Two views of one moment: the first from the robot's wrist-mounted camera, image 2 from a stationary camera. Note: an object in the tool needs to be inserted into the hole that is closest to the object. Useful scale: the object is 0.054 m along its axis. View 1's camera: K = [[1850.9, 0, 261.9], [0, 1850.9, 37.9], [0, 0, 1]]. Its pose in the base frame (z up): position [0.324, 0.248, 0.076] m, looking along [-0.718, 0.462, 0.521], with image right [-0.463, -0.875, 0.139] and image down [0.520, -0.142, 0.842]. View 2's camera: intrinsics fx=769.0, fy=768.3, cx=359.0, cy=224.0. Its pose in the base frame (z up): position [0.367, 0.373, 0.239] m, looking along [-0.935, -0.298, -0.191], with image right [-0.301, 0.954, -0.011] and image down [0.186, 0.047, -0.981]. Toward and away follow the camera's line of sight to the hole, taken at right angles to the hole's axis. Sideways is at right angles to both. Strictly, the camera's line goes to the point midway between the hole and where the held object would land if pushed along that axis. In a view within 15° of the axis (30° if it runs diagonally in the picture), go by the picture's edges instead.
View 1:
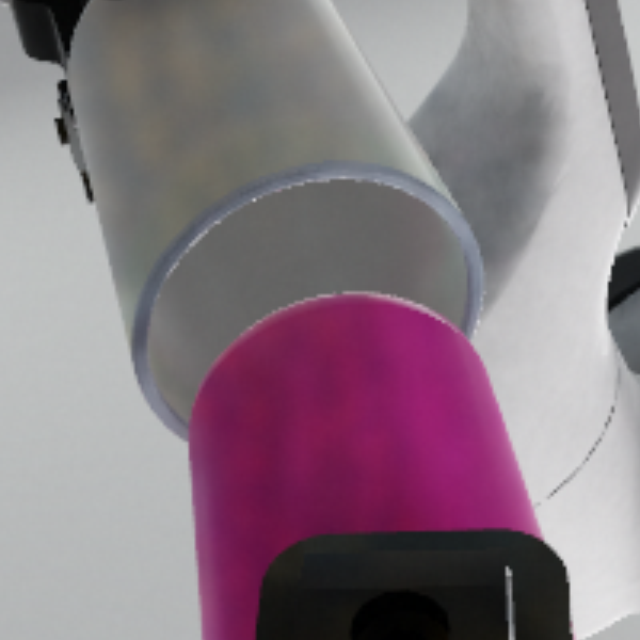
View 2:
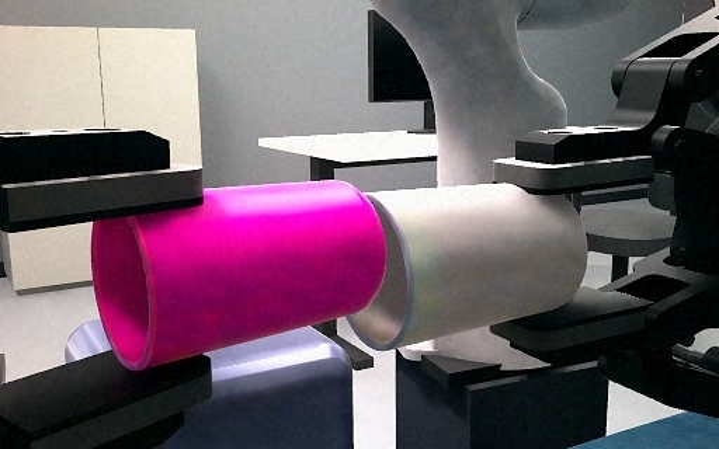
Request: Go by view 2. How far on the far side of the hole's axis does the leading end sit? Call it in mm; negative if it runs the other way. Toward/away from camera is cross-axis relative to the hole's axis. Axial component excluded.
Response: -1
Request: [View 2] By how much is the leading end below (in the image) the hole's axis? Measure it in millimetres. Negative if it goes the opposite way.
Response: -7
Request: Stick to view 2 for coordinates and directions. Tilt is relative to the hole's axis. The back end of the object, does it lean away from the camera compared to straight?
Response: No
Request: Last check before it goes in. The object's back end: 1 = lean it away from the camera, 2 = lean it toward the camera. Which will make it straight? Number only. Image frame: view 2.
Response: 1
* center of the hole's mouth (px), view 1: (313, 323)
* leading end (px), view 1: (334, 393)
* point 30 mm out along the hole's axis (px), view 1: (414, 537)
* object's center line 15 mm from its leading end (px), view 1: (364, 503)
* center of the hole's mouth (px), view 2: (367, 272)
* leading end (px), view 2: (353, 245)
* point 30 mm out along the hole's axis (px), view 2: (241, 292)
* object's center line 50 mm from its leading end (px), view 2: (133, 280)
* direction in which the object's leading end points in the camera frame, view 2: [0.81, -0.12, 0.57]
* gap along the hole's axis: 3 mm
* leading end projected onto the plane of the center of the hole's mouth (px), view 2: (366, 243)
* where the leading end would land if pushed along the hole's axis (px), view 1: (325, 373)
